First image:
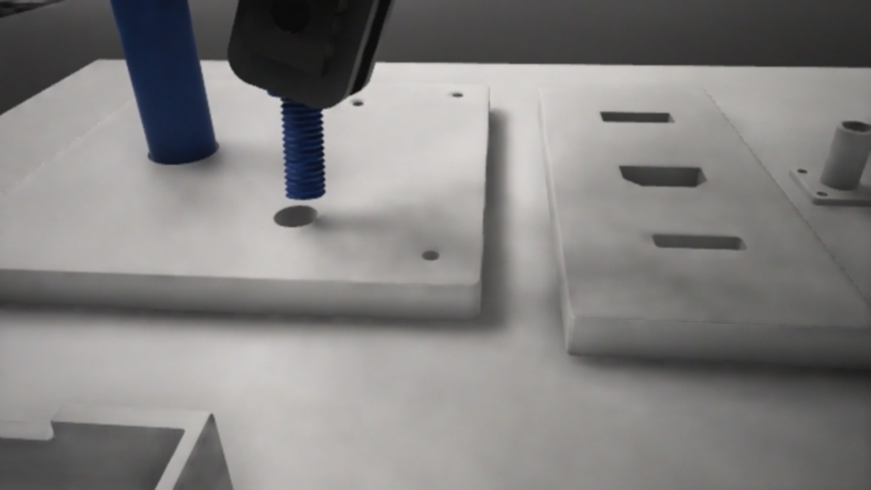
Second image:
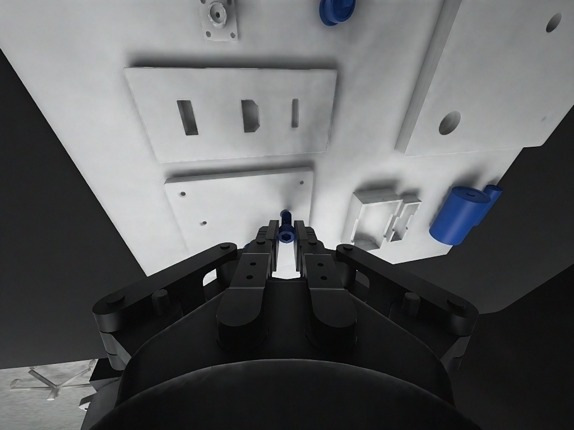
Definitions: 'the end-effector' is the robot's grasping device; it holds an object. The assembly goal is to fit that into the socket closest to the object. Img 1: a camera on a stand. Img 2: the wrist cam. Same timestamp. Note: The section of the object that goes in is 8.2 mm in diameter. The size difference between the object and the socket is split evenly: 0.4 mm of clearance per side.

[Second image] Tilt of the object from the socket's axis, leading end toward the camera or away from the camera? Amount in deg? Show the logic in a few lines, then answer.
Leading end at (286, 214)
20 mm back along its center line: (286, 230)
If it were straight, that would be at (292, 230)
The difference has a component of 1.5 px toward the camera
At about 0.93 px/mm, that's 1.5 / 0.93 = 1.6 mm
Its rear end leans asin(1.6 / 20) = 5° that way, so its leading end points away from the camera
Final answer: Away, 5°
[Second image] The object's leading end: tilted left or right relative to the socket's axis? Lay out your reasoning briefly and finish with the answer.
Leading end at (286, 214)
20 mm back along its center line: (286, 230)
If it were straight, that would be at (292, 230)
The difference has a component of 5.4 px left
At about 1.28 px/mm, that's 5.4 / 1.28 = 4.2 mm
Its rear end leans asin(4.2 / 20) = 12° that way, so its leading end points right
Final answer: Right
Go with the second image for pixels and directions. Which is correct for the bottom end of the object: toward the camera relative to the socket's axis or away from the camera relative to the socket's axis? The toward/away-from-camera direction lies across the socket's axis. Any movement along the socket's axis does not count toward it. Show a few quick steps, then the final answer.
The second image: leading end at (286, 214), socket at (285, 213)
The first image: leading end at (305, 195), socket at (296, 215)
Let g be the gap along the axis, d the offset away from the second image's camera, and s the offset to the right in the second image
s ≈ 0.9 mm
In the second image it looks 1.2 mm out along the axis: 0.63 g + 0.78 d = 1.2
In the first image it looks 4.0 mm out along the axis: 0.88 g + 0.02 d - 0.48 s = 4.0
Solving: g = 5.1 mm, d = -2.6 mm
Final answer: Toward
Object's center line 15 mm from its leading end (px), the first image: (302, 121)
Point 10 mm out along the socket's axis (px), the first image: (290, 172)
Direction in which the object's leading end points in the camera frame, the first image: [-0.02, 0.94, 0.33]
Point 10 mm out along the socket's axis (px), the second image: (287, 220)
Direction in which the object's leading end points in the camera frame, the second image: [0.00, -0.60, 0.80]
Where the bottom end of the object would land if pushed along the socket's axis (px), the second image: (285, 211)
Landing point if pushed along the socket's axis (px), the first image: (308, 216)
